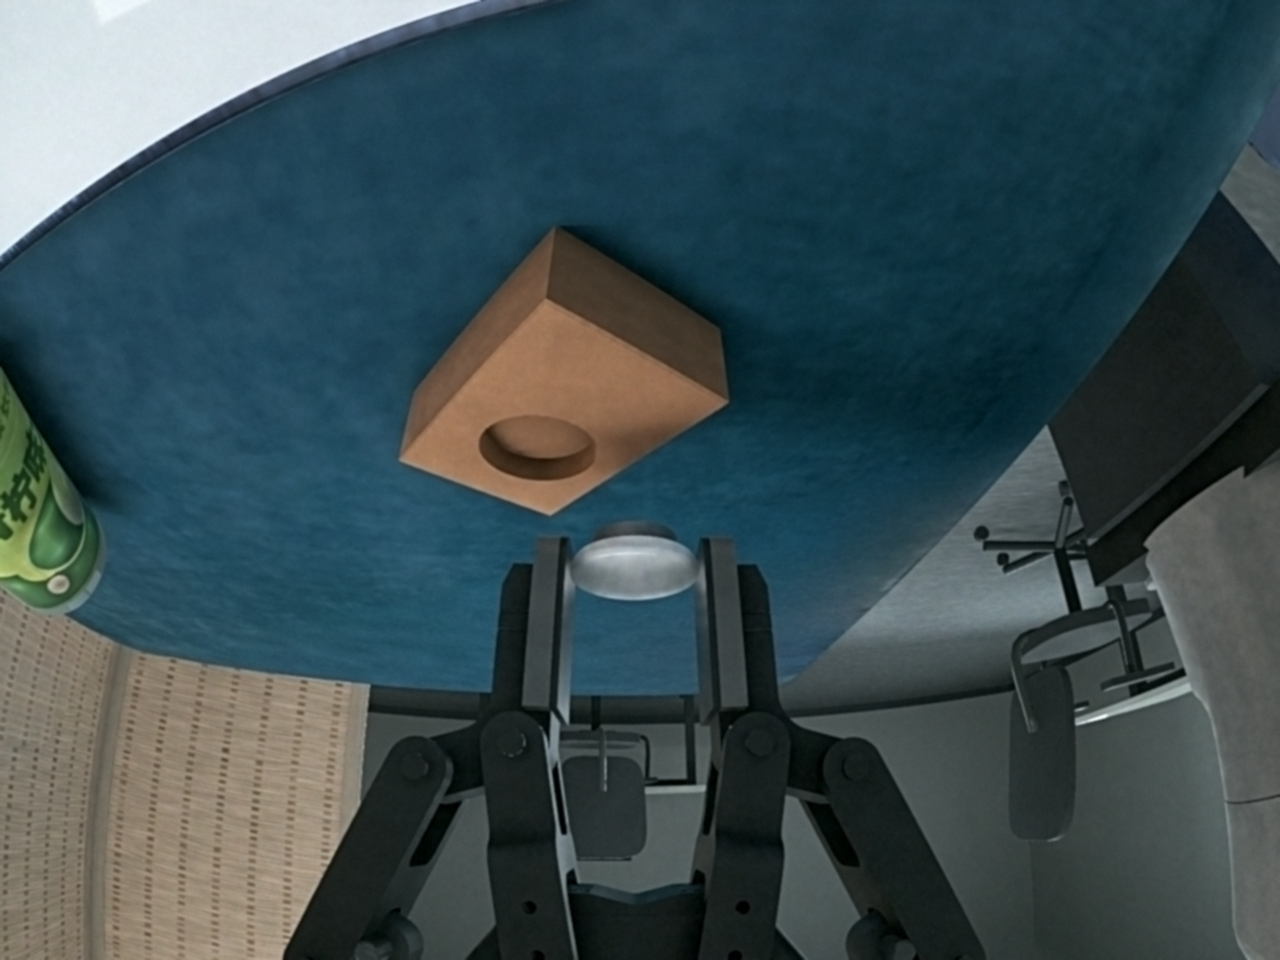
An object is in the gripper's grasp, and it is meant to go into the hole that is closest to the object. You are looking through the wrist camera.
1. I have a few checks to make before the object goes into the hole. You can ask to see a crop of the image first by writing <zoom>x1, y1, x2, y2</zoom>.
<zoom>280, 260, 850, 830</zoom>
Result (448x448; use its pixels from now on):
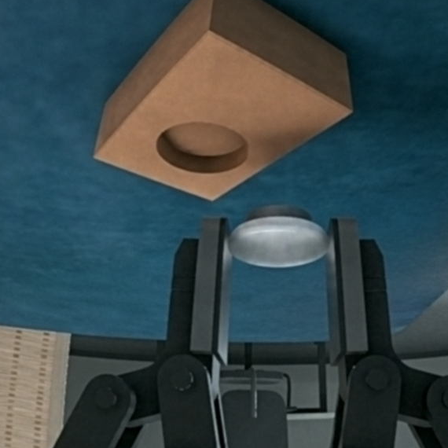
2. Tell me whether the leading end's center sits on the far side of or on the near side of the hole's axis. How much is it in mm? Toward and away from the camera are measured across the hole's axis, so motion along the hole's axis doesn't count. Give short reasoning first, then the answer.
Leading end at (278, 220), hole at (202, 149)
Gap along the axis ≈ 25.2 mm
Pushed straight in, it lands at (277, 146)
Its miss has a component of 6.4 px to the near side
Scale that way ≈ 1.75 px/mm
Offset = 6.4 / 1.75 = 3.7 mm
Answer: 3.7 mm to the near side
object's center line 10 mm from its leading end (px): (278, 252)
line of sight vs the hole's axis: 57 degrees
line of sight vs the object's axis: 65 degrees
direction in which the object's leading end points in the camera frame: [-0.01, -0.86, 0.51]
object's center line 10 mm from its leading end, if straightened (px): (278, 253)
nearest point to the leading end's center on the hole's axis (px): (196, 222)
